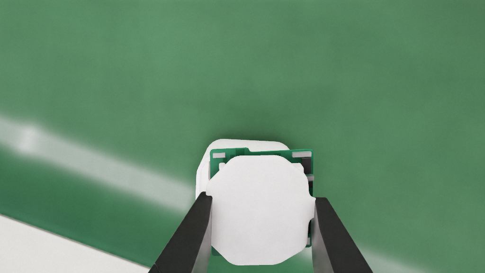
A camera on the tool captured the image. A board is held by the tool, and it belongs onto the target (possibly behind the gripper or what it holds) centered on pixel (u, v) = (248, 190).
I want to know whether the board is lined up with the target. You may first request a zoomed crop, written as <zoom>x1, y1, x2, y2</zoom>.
<zoom>160, 73, 360, 273</zoom>
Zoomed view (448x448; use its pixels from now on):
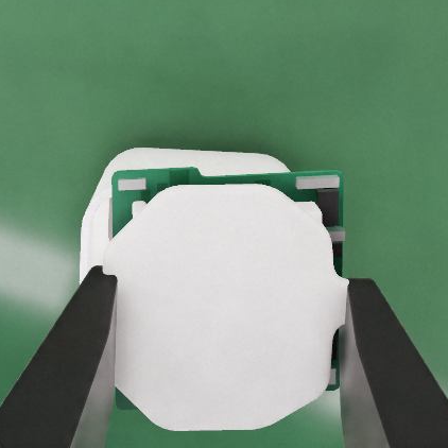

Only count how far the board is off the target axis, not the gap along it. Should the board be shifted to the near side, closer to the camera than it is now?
No

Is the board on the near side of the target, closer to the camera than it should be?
Yes

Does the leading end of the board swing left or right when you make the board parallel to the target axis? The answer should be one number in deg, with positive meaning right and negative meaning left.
0

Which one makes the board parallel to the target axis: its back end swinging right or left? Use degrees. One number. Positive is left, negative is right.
0

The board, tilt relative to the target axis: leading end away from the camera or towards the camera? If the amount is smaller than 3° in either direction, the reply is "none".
none

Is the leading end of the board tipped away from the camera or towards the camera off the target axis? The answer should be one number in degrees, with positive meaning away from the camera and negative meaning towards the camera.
0
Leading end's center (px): [227, 288]
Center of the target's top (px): [198, 262]
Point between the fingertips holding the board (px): [217, 292]
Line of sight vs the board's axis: 17°
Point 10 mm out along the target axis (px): [198, 278]
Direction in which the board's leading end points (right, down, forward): [0.01, -0.15, 0.99]
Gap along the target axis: 24 mm
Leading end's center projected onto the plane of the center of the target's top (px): [223, 250]
